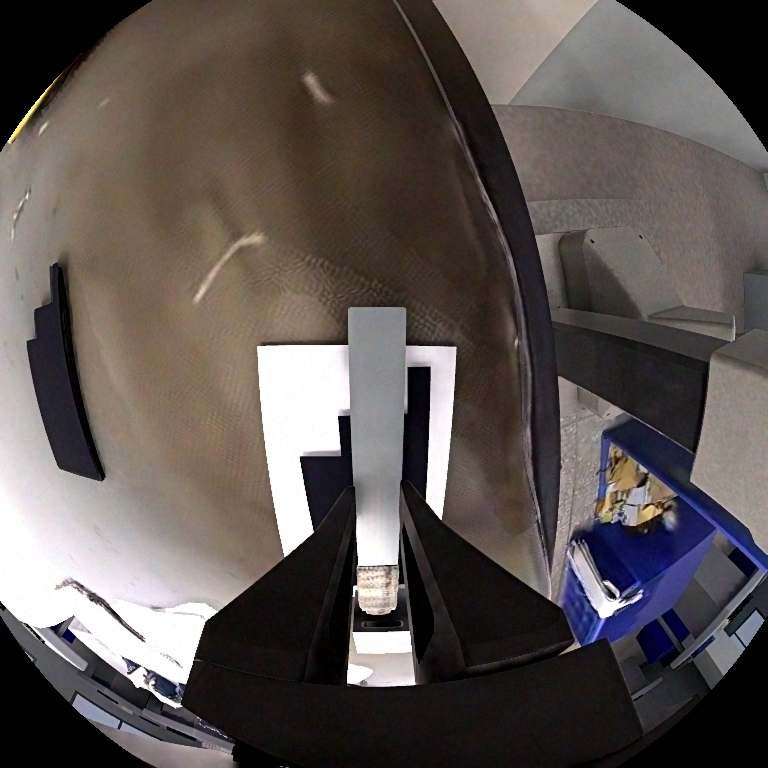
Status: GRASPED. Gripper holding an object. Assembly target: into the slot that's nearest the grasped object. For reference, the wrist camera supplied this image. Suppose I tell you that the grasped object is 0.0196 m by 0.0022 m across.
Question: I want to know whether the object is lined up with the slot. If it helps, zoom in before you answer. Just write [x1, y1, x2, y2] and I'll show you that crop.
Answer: [310, 540, 460, 690]
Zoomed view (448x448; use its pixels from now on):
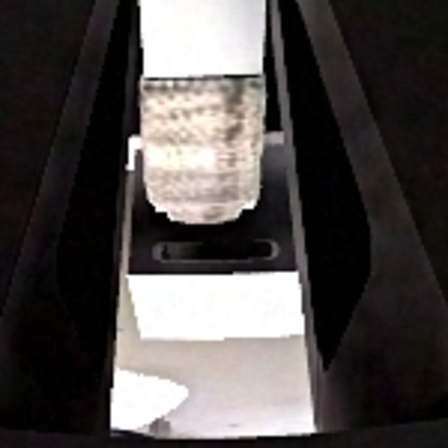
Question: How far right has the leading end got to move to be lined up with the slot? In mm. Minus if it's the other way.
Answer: 2
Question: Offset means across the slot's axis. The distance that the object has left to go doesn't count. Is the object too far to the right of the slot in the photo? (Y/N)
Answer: N
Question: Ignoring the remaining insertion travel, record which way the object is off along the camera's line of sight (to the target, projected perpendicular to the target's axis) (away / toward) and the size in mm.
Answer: Toward, 2 mm
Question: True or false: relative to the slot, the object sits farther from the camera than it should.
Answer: False
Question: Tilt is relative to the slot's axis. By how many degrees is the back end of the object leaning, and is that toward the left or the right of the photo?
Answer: 1.7°, toward the right.
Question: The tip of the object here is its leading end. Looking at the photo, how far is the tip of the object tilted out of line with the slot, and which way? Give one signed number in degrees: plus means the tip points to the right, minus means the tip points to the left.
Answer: -1.7°
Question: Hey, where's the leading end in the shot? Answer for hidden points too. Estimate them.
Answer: (203, 219)
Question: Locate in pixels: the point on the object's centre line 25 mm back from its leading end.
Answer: (203, 144)
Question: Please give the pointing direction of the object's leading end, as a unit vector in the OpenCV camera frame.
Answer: [-0.01, 0.96, 0.29]
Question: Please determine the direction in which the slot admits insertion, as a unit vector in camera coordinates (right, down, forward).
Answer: [0.02, 0.96, 0.29]
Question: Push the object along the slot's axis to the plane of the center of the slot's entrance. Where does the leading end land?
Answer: (207, 259)
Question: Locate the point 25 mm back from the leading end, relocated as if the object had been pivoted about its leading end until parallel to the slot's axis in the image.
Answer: (198, 144)
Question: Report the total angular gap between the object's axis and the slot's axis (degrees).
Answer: 1.7°
